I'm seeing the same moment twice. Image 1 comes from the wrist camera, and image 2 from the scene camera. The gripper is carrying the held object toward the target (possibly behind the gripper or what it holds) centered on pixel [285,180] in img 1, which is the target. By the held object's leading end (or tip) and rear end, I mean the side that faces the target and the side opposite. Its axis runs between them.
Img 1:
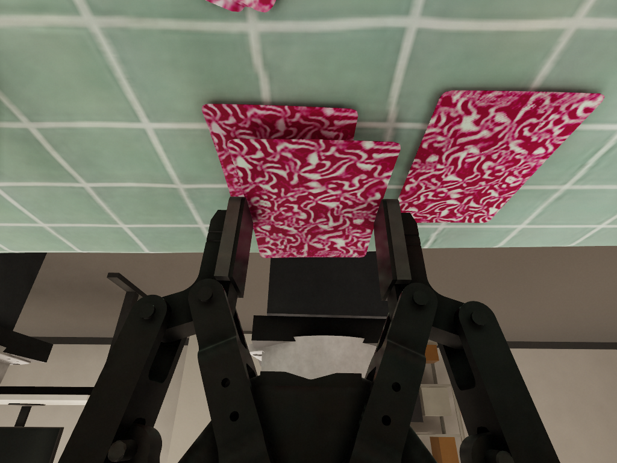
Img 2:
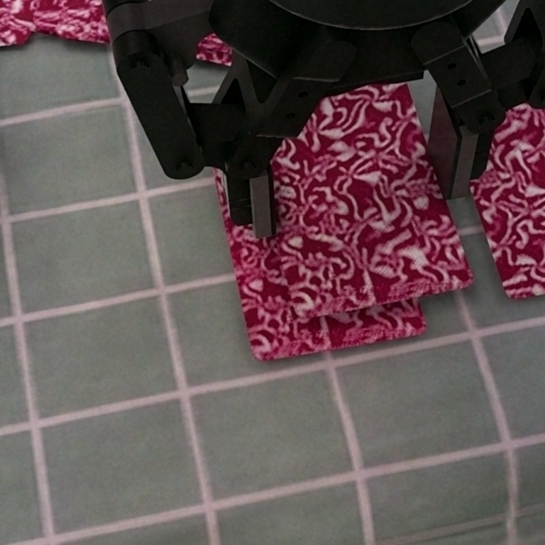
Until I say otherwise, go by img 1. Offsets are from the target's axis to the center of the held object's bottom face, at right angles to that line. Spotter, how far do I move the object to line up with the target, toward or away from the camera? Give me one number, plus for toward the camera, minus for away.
-3.3 mm
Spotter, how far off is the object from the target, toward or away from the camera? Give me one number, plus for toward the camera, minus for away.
+3.3 mm
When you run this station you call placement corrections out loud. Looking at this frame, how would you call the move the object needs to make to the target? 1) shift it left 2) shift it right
1
